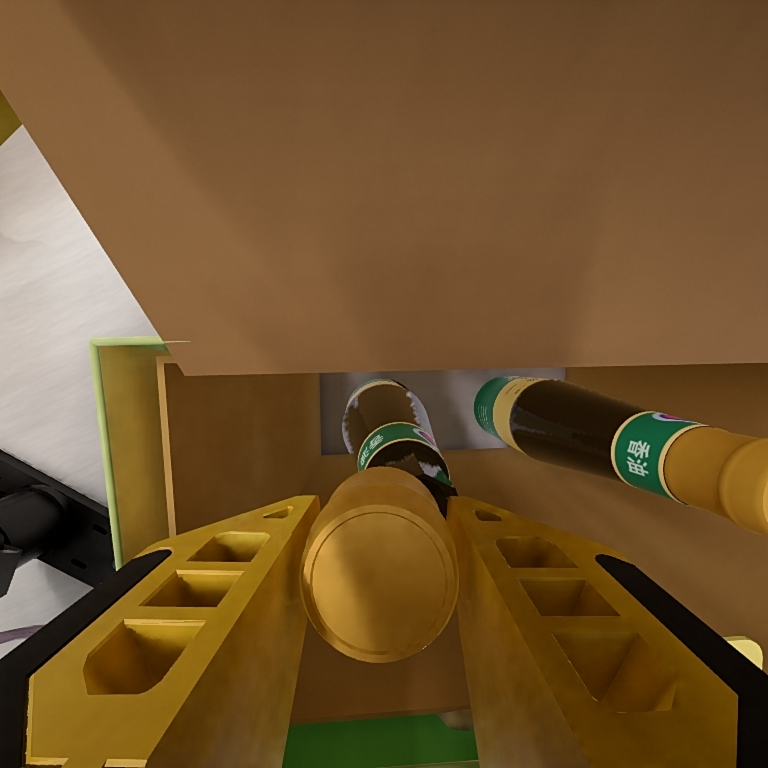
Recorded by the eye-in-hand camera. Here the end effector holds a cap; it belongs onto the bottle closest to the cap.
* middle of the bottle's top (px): [420, 519]
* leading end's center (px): [382, 524]
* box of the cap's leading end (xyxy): [324, 466, 440, 585]
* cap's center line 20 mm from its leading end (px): [380, 553]
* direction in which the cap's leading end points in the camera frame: [0.02, 0.07, 1.00]
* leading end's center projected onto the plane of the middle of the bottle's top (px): [381, 518]

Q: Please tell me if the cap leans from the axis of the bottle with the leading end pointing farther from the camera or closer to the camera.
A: farther

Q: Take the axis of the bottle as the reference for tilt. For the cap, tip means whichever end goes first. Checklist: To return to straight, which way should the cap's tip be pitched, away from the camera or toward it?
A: The tip should be pitched 9° toward the camera.

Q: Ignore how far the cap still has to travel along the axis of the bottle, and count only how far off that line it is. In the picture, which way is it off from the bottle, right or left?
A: left

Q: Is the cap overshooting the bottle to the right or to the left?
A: left

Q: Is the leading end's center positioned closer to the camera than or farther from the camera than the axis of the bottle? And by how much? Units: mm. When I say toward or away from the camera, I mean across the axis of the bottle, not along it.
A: 3 mm closer

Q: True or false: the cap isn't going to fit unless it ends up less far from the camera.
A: False

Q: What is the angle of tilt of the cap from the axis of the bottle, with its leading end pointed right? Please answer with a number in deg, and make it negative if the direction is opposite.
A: +3
